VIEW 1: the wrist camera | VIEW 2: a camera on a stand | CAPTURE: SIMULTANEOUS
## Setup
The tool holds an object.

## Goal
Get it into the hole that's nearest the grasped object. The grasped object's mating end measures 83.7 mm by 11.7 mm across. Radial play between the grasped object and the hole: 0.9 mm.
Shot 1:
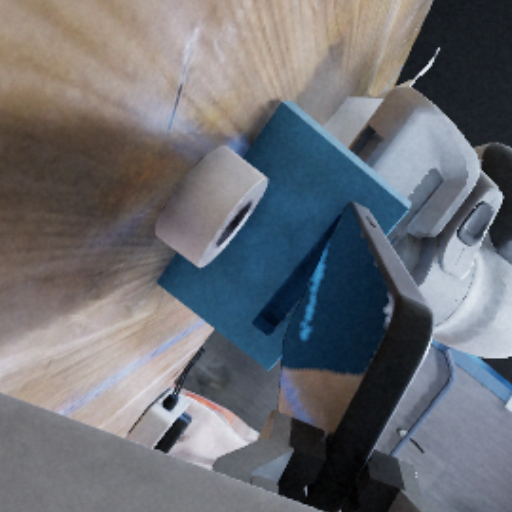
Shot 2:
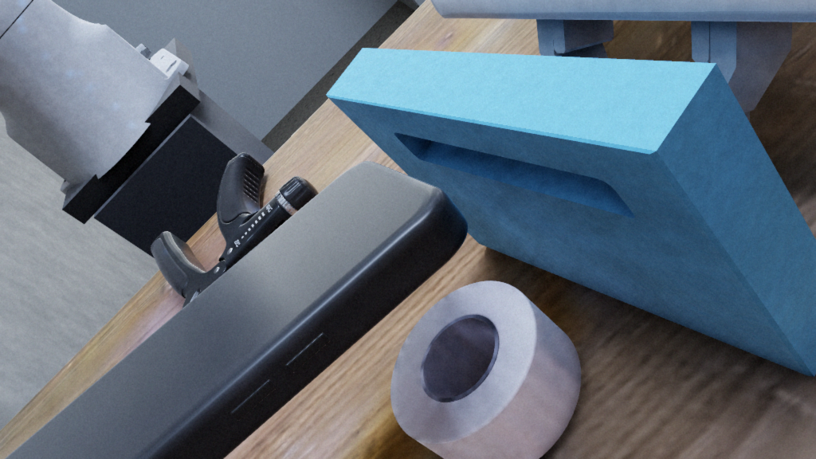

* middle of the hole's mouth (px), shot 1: (303, 278)
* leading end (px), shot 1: (323, 273)
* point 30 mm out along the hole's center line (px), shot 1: (289, 296)
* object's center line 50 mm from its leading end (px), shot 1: (327, 304)
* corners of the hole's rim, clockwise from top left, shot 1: (340, 212), (360, 228), (269, 337), (251, 323)
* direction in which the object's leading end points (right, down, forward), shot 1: [-0.06, -0.32, 0.94]
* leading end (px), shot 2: (412, 185)
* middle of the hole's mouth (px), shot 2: (493, 167)
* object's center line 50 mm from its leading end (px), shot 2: (264, 312)
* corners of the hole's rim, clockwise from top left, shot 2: (390, 131), (607, 180), (638, 219), (418, 159)
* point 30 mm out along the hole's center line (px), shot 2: (423, 263)
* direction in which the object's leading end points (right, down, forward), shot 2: [0.75, -0.65, 0.10]
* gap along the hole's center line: 14.0 mm
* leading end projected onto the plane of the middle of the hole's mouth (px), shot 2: (443, 143)
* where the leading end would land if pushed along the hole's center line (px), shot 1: (328, 266)

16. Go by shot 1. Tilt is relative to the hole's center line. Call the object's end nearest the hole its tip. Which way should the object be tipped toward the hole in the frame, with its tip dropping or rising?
rising

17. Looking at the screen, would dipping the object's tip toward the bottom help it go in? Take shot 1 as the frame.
No

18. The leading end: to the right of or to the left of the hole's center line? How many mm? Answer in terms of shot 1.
right, 14.6 mm

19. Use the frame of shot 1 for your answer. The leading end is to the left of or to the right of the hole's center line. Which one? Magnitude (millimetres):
right, 14.6 mm

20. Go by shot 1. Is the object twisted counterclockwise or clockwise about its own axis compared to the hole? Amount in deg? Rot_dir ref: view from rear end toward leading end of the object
counterclockwise, 13°

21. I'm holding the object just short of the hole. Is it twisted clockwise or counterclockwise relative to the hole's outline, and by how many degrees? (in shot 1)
Counterclockwise, 13 degrees.

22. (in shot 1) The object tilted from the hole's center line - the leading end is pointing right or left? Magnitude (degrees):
left, 13°

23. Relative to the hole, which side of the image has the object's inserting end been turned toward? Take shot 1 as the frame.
Left

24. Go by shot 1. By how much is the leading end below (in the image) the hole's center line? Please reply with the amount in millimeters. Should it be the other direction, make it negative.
-7.7

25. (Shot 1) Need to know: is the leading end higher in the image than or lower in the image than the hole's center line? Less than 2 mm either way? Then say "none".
higher
